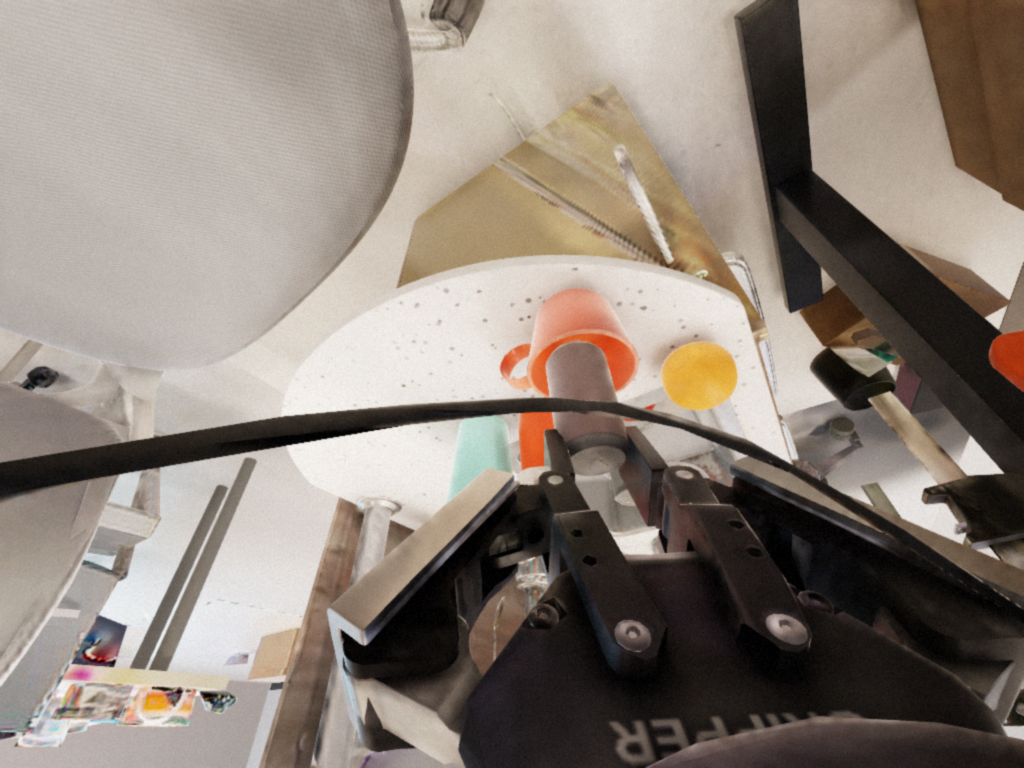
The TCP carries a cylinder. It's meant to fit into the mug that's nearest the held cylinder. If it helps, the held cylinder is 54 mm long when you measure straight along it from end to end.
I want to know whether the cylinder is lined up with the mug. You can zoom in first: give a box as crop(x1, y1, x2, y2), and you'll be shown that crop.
crop(330, 200, 700, 570)
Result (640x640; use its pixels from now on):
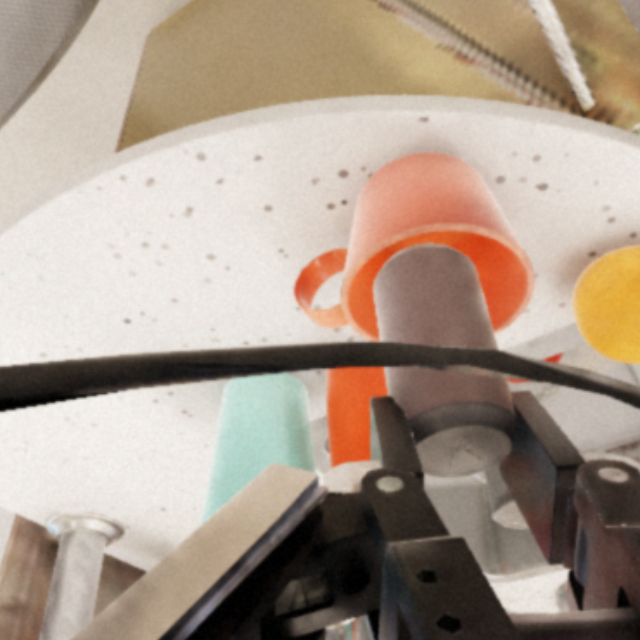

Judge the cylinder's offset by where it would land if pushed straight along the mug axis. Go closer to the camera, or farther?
Farther.

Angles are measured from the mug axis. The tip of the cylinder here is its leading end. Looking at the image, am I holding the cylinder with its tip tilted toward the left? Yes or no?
Yes

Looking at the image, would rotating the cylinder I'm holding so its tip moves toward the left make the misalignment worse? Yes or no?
Yes

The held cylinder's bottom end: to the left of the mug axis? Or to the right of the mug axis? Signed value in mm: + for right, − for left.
-2.8

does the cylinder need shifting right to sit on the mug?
yes

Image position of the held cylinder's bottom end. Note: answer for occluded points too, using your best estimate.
[422, 274]

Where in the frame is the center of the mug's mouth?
[436, 295]

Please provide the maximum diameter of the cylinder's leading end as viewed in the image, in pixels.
94

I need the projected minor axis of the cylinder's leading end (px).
62

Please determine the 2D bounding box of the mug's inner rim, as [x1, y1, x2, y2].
[347, 230, 526, 349]

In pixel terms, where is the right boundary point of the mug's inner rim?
[527, 280]

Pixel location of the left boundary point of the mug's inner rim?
[349, 310]

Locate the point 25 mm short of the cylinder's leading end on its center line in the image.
[438, 347]

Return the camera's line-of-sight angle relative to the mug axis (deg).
49

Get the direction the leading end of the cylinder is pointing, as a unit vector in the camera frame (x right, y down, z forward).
[-0.05, -0.76, 0.65]

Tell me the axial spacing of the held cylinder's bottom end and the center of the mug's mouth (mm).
12.8

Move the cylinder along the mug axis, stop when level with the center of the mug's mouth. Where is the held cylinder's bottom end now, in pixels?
[417, 240]

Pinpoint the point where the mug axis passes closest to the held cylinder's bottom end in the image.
[442, 328]

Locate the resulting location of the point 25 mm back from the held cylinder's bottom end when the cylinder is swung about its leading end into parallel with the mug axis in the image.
[434, 347]
